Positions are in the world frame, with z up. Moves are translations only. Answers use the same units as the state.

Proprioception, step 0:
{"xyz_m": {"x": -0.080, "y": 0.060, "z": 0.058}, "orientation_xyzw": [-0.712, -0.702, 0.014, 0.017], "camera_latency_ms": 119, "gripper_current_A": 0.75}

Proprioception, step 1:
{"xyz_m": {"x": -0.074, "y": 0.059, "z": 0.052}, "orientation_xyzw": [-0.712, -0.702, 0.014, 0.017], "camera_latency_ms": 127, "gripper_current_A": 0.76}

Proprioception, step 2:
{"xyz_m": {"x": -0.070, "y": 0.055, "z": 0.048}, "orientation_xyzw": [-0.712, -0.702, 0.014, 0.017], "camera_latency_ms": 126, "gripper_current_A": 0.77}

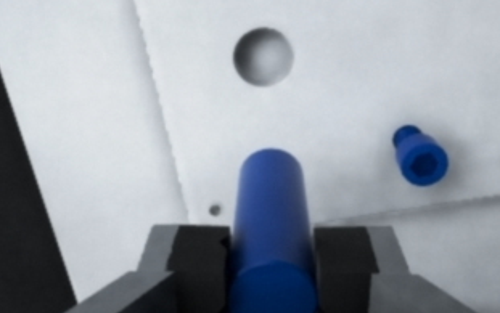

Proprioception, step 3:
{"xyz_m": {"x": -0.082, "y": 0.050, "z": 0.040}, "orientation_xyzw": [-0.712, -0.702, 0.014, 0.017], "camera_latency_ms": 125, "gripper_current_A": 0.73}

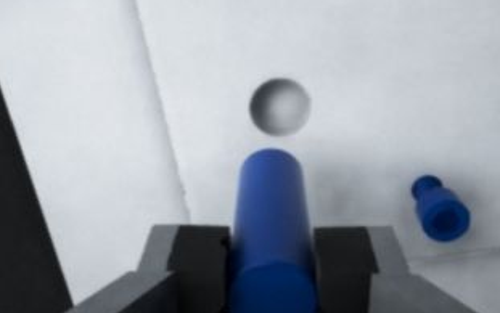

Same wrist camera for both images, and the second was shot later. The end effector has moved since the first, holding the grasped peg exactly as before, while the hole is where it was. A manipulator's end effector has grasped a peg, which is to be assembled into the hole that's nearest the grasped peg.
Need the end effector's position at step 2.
{"x": -0.070, "y": 0.055, "z": 0.048}
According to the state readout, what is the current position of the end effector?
{"x": -0.082, "y": 0.050, "z": 0.040}
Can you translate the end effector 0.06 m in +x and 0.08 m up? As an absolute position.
{"x": -0.022, "y": 0.050, "z": 0.120}
